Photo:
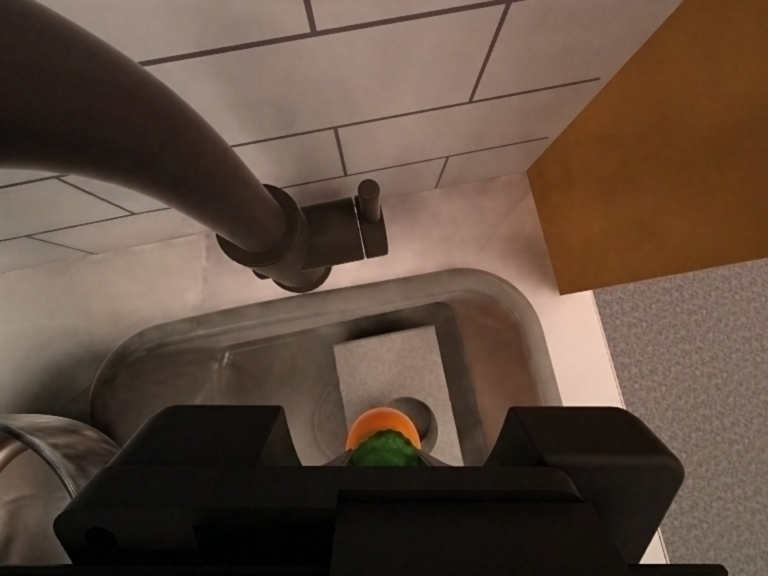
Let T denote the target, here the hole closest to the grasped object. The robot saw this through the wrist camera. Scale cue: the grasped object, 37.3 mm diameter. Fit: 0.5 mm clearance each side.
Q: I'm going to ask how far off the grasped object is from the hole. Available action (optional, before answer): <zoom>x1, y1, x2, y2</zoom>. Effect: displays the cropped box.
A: <zoom>310, 370, 490, 550</zoom>
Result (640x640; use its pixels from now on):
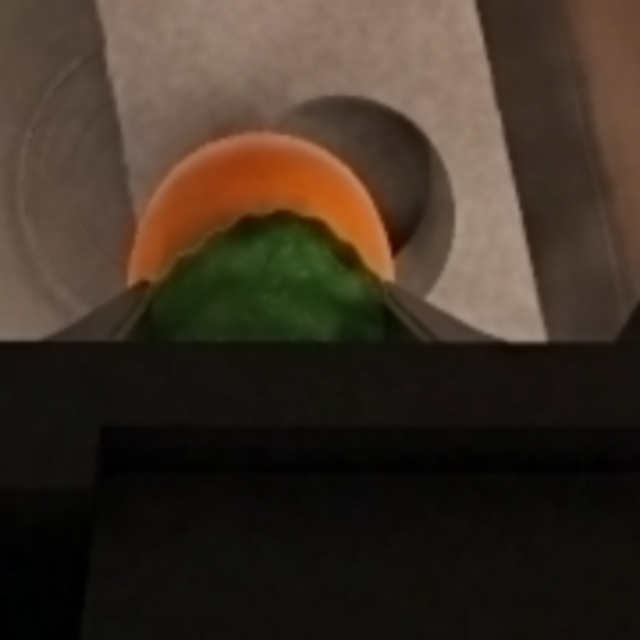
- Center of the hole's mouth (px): (340, 214)
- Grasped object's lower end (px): (261, 259)
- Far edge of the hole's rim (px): (358, 335)
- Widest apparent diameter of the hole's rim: 241 px
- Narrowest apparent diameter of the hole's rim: 228 px
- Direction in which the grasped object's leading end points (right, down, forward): [0.00, 0.18, 0.98]
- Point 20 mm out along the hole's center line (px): (351, 255)
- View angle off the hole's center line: 17°
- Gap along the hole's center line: 20 mm
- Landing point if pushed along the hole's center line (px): (260, 217)
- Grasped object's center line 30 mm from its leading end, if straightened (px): (263, 343)
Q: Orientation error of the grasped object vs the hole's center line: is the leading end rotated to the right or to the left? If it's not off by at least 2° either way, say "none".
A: none
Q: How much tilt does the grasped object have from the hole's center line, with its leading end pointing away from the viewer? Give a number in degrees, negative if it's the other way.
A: +3
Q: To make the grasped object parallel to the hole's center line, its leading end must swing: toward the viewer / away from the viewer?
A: Toward
